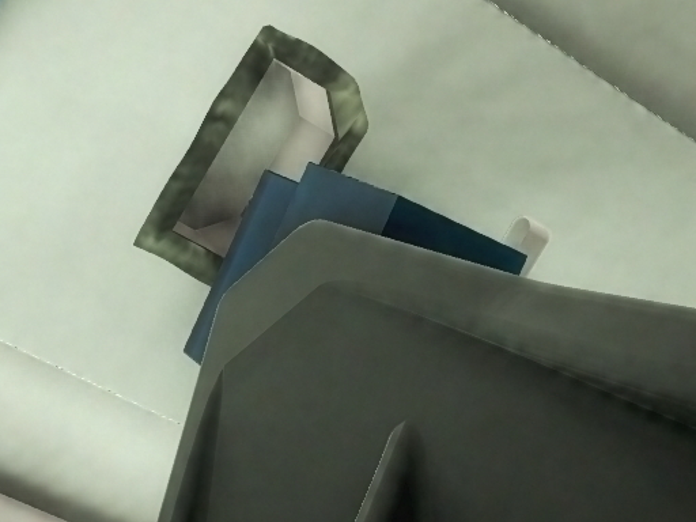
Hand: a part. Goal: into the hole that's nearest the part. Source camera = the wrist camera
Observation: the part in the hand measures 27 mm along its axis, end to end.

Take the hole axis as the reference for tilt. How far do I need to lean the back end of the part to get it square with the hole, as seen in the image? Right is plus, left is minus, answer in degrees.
-2°

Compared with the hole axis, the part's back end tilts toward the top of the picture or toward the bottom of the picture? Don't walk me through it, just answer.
Up

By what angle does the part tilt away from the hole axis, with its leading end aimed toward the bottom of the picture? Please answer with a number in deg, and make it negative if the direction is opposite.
5

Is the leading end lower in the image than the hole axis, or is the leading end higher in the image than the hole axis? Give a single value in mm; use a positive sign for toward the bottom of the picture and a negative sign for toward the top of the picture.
7.5

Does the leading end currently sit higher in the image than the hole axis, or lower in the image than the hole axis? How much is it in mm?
7.5 mm lower

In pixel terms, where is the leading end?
(266, 278)

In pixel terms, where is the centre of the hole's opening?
(265, 169)

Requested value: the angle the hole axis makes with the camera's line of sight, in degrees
25

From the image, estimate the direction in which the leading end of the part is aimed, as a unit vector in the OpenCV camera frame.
[-0.38, -0.16, 0.91]

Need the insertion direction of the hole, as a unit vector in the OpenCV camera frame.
[-0.34, -0.25, 0.91]

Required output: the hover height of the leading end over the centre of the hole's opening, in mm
8.5

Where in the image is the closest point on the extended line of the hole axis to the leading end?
(298, 193)

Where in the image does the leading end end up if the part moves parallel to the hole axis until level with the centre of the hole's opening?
(235, 249)

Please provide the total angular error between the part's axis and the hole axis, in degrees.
6
